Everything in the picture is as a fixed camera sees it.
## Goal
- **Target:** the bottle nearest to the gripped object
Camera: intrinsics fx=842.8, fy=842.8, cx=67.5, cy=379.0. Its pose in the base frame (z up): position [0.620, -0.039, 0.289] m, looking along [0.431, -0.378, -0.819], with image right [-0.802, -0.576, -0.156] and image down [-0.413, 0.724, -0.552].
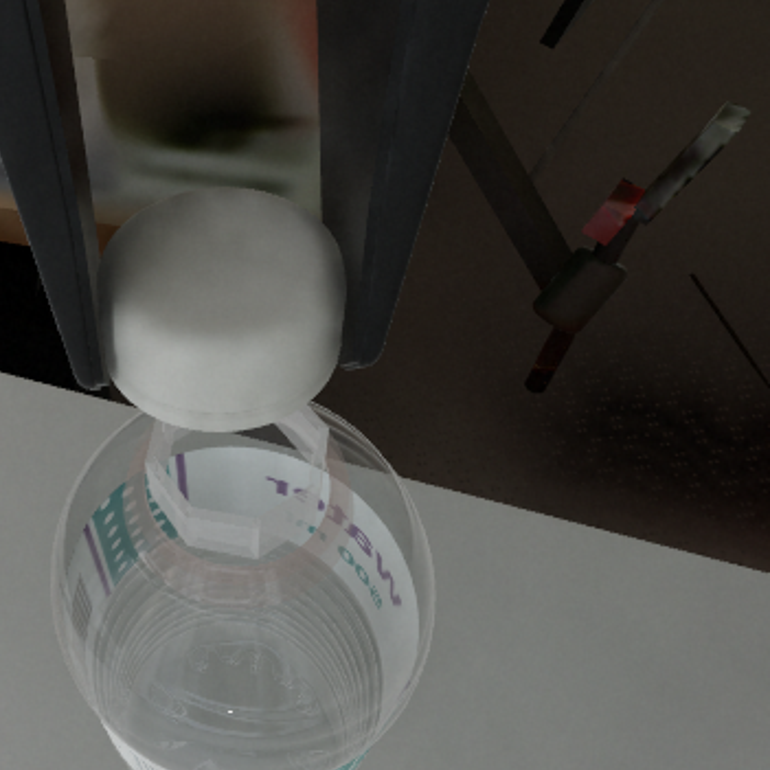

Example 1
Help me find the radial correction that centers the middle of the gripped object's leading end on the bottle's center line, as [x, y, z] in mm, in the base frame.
[-6.2, 6.5, 0.0]
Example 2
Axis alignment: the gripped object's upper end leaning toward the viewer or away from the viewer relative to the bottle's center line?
Away
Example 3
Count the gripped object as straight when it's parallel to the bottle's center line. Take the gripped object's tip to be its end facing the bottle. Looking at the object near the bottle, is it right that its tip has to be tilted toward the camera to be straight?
No
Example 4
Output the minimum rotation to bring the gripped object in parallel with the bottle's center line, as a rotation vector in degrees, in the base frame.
[-4, -2, 0]
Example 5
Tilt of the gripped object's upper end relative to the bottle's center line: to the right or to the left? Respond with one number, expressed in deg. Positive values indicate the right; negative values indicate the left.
0
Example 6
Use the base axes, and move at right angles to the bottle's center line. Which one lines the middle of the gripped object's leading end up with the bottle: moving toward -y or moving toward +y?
+y
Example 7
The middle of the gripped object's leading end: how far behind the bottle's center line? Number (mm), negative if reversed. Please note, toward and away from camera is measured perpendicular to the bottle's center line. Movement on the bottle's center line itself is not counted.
8.7
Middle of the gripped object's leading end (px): x=218, y=334
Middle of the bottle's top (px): x=235, y=444
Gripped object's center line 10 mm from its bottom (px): x=217, y=276
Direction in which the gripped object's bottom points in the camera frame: [0.14, 0.61, 0.78]
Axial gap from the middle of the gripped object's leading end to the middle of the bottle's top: 11.7 mm
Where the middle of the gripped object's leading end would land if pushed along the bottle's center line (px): x=219, y=387
